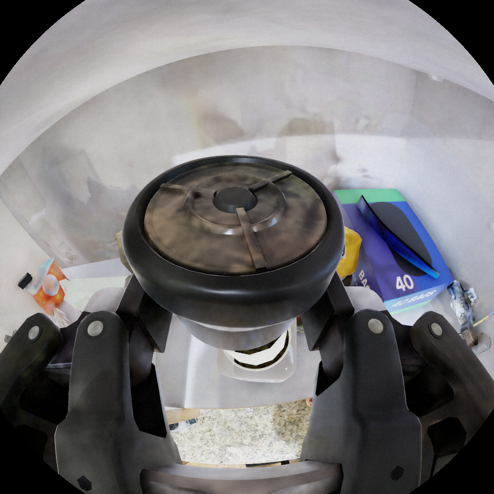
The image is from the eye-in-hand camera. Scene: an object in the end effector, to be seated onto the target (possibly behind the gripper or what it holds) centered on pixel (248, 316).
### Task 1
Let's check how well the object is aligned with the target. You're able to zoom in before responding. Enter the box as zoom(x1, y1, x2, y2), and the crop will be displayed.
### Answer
zoom(110, 170, 370, 430)
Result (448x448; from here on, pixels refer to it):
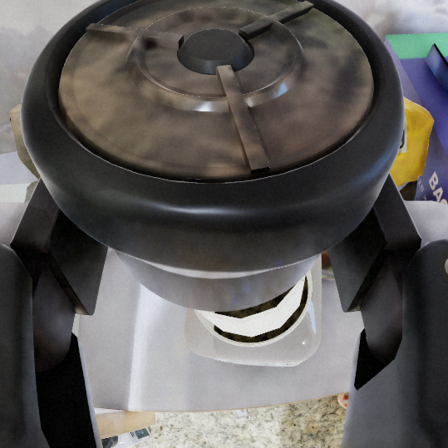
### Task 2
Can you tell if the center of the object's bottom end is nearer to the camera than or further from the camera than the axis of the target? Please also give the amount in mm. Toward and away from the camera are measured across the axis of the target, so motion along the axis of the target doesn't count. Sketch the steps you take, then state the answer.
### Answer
Leading end at [219, 202], target at [238, 253]
Gap along the axis ≈ 32.6 mm
Pushed straight on, it lands at [238, 254]
Its miss has a component of 1.2 px nearer to the camera
Scale that way ≈ 3.17 px/mm
Offset = 1.2 / 3.17 = 0.4 mm
=> nearer, 0.4 mm
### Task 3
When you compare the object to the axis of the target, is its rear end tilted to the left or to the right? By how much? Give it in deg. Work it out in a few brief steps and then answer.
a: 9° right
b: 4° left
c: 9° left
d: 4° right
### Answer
Leading end at [219, 202]
30 mm back along its center line: [216, 91]
If it were straight, that would be at [184, 102]
The difference has a component of 33.6 px to the right
At about 6.96 px/mm, that's 33.6 / 6.96 = 4.8 mm
Its rear end leans asin(4.8 / 30) = 9° that way, so its leading end points to the left
=> a
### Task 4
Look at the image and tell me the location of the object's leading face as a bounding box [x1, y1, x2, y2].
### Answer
[109, 123, 329, 311]
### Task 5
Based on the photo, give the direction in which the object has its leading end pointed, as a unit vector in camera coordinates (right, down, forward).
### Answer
[-0.02, 0.69, 0.73]
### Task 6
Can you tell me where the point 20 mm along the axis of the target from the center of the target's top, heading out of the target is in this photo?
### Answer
[228, 225]
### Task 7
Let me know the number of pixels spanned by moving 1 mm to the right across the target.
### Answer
3.4
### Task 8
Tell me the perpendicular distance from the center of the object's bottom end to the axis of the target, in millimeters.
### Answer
0.4 mm
